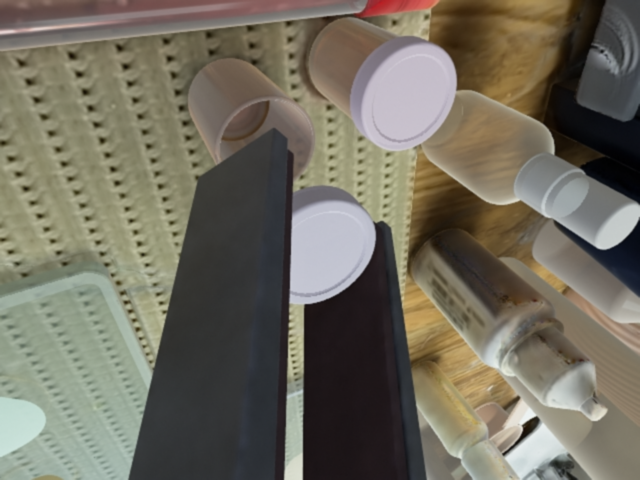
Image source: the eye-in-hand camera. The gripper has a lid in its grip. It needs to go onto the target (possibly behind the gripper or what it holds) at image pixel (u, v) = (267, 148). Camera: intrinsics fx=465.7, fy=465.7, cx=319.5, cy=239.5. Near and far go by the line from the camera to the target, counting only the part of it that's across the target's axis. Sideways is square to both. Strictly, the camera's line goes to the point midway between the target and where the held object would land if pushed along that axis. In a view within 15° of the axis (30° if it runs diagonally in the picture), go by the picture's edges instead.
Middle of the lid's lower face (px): (309, 239)
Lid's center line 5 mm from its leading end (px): (320, 254)
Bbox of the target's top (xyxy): [215, 96, 315, 195]
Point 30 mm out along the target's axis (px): (329, 225)
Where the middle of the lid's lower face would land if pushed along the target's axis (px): (280, 198)
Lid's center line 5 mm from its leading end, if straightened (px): (319, 254)

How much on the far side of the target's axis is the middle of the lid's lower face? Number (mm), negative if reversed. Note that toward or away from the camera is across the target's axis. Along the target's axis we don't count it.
11.7

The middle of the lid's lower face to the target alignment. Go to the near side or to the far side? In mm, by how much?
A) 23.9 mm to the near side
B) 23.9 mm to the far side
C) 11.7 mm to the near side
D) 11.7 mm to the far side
C

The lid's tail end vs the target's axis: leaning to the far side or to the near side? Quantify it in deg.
0.0°
